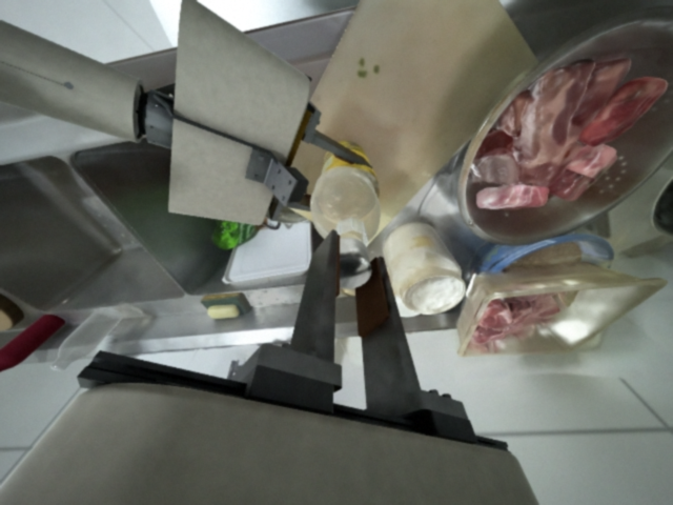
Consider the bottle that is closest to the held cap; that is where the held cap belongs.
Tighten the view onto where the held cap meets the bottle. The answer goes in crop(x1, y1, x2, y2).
crop(290, 190, 400, 300)
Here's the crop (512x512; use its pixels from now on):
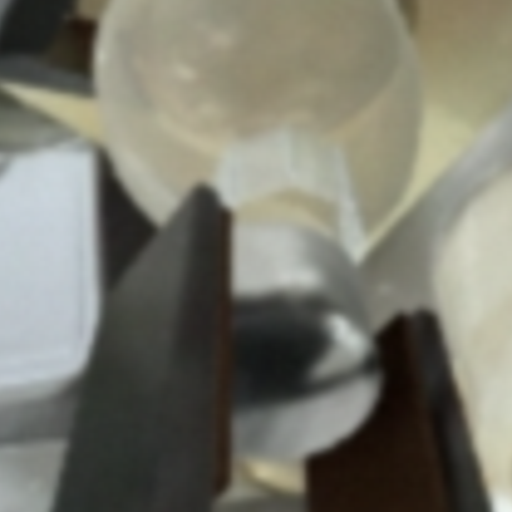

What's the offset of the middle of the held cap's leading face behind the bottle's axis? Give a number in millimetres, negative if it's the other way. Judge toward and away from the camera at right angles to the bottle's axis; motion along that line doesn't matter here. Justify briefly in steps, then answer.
Leading end at [264, 302], bottle at [287, 247]
Gap along the axis ≈ 6.4 mm
Pushed straight on, it lands at [263, 276]
Its miss has a component of 27.2 px away from the viewer
Scale that way ≈ 5.2 px/mm
Offset = 27.2 / 5.2 = 5.2 mm
=> 5.2

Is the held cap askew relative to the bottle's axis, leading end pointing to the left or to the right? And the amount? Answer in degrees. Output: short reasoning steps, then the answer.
Leading end at [264, 302]
20 mm back along its center line: [271, 396]
If it were straight, that would be at [269, 396]
The difference has a component of 2.6 px to the right
At about 7.44 px/mm, that's 2.6 / 7.44 = 0.3 mm
Its tail end leans asin(0.3 / 20) = 1° that way, so its leading end points to the left
=> Left, 1°
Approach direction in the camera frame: [0.01, -0.62, 0.78]
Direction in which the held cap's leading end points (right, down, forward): [-0.01, -0.62, 0.79]
